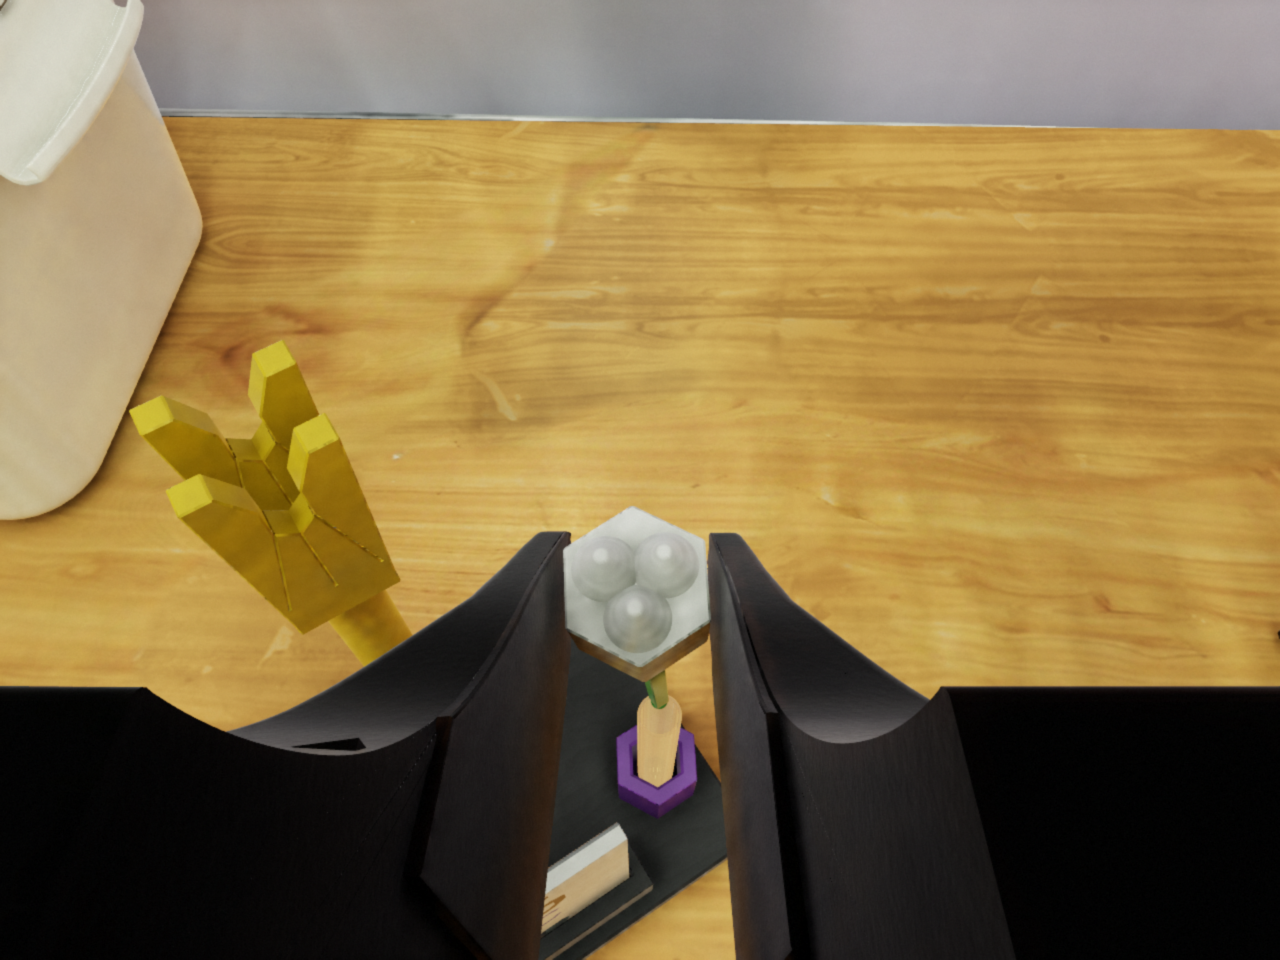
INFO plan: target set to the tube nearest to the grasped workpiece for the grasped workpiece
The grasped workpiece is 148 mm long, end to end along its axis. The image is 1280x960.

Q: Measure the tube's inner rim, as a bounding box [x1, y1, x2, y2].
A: [640, 696, 678, 733]
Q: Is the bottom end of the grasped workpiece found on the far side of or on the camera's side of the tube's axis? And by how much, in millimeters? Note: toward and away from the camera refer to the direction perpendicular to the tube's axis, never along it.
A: 0.4 mm to the far side
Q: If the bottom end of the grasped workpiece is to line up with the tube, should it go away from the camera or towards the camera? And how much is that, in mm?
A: 0.4 mm towards
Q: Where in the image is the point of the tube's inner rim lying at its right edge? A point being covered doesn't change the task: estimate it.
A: (678, 716)
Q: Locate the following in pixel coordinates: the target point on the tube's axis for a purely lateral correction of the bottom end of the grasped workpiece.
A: (660, 702)
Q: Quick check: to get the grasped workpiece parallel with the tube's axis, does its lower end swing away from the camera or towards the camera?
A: Towards
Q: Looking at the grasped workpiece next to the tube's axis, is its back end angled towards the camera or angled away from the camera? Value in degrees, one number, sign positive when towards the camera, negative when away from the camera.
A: +10.1
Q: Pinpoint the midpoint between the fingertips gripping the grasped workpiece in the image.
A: (640, 523)
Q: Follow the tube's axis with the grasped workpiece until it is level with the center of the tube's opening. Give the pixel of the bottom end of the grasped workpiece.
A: (658, 713)
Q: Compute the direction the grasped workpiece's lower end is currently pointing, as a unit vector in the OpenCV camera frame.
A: [0.04, 0.33, 0.94]
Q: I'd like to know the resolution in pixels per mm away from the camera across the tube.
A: 3.5
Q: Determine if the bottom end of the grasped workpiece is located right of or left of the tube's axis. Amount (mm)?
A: 0.3 mm left
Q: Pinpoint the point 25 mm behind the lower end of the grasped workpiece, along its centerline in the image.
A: (657, 690)
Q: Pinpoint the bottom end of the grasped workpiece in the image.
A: (659, 701)
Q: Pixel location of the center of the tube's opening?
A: (659, 714)
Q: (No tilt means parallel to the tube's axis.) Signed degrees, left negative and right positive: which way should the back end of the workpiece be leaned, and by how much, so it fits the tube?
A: +1.7°
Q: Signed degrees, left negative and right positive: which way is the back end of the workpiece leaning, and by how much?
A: -1.7°
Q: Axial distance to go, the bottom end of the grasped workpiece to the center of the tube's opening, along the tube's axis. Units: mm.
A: 11.9 mm
